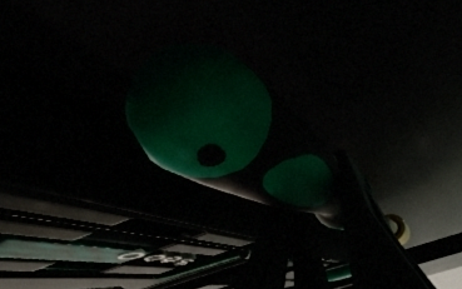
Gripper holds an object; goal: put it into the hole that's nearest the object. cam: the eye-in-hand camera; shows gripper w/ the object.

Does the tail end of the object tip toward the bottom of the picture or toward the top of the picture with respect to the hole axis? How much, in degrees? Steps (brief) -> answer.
Leading end at (390, 228)
50 mm back along its center line: (373, 217)
If it were straight, that would be at (376, 216)
The difference has a component of 1.3 px toward the bottom of the picture
At about 1.68 px/mm, that's 1.3 / 1.68 = 0.8 mm
Its tail end leans asin(0.8 / 50) = 1° that way, so its leading end points toward the top of the picture
So: down, 1 degree
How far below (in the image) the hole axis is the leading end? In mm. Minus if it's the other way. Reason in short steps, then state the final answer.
Leading end at (390, 228), hole at (390, 227)
Gap along the axis ≈ 6.9 mm
Pushed straight in, it lands at (392, 229)
Its miss has a component of 1.6 px toward the bottom of the picture
Scale that way ≈ 1.35 px/mm
Offset = 1.6 / 1.35 = 1.2 mm
So: 1.2
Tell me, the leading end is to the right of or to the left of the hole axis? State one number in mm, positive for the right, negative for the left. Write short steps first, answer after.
Leading end at (390, 228), hole at (390, 227)
Gap along the axis ≈ 6.9 mm
Pushed straight in, it lands at (392, 229)
Its miss has a component of 1.5 px to the right
Scale that way ≈ 1.35 px/mm
Offset = 1.5 / 1.35 = 1.1 mm
So: 1.1
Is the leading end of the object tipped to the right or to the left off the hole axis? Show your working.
Leading end at (390, 228)
50 mm back along its center line: (373, 217)
If it were straight, that would be at (376, 216)
The difference has a component of 3.1 px to the left
At about 1.68 px/mm, that's 3.1 / 1.68 = 1.8 mm
Its tail end leans asin(1.8 / 50) = 2° that way, so its leading end points to the right
So: right
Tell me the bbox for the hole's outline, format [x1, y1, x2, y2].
[382, 219, 399, 236]
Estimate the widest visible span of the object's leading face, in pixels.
14 px
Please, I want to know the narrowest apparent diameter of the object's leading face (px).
13 px
